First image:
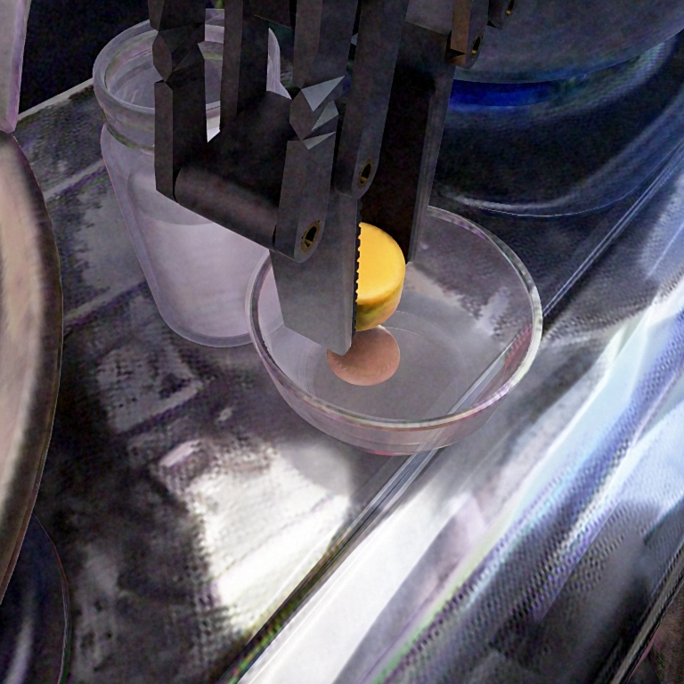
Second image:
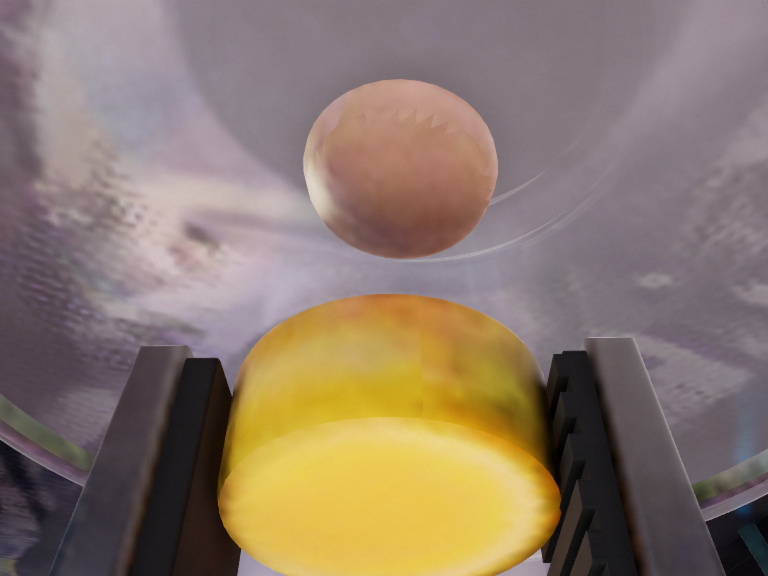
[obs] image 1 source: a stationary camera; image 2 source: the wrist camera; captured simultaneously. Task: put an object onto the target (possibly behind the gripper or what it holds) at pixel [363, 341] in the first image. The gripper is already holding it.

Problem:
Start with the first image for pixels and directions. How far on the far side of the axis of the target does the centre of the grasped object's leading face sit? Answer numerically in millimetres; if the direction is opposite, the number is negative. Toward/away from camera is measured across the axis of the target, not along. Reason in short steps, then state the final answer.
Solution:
The first image: leading end at (350, 289), target at (363, 341)
The second image: leading end at (389, 398), target at (400, 210)
Let g be the gap along the axis, d the offset away from the first image's camera, and s the offset to the right in the first image
s ≈ -4.6 mm
In the first image it looks 16.2 mm out along the axis: 0.59 g + 0.81 d + 0.01 s = 16.2
In the second image it looks -0.4 mm across the axis (right is positive): -0.84 d - 0.54 s = -0.4
Solving: g = 22.8 mm, d = 3.4 mm
Answer: 3.4

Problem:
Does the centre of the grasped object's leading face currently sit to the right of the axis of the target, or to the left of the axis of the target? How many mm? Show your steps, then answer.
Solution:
Leading end at (350, 289), target at (363, 341)
Gap along the axis ≈ 22.7 mm
Pushed straight on, it lands at (350, 333)
Its miss has a component of 13.7 px to the left
Scale that way ≈ 2.98 px/mm
Offset = 13.7 / 2.98 = 4.6 mm
Answer: 4.6 mm left

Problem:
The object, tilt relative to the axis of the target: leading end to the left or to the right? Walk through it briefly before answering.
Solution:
Leading end at (350, 289)
10 mm back along its center line: (353, 269)
If it were straight, that would be at (350, 267)
The difference has a component of 2.9 px to the right
At about 3.36 px/mm, that's 2.9 / 3.36 = 0.9 mm
Its back end leans asin(0.9 / 10) = 5° that way, so its leading end points to the left
Answer: left

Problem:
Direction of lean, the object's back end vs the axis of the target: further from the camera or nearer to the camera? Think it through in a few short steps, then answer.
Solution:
Leading end at (350, 289)
10 mm back along its center line: (353, 269)
If it were straight, that would be at (350, 267)
The difference has a component of 1.6 px nearer to the camera
At about 2.48 px/mm, that's 1.6 / 2.48 = 0.6 mm
Its back end leans asin(0.6 / 10) = 3° that way, so its leading end points further from the camera
Answer: nearer
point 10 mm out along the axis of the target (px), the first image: (364, 323)
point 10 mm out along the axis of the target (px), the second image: (398, 272)
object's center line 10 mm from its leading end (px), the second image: (386, 481)
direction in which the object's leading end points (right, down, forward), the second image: [0.03, -0.68, 0.74]
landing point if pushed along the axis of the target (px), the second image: (396, 244)

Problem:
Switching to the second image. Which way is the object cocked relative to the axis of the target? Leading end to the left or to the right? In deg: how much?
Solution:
0°
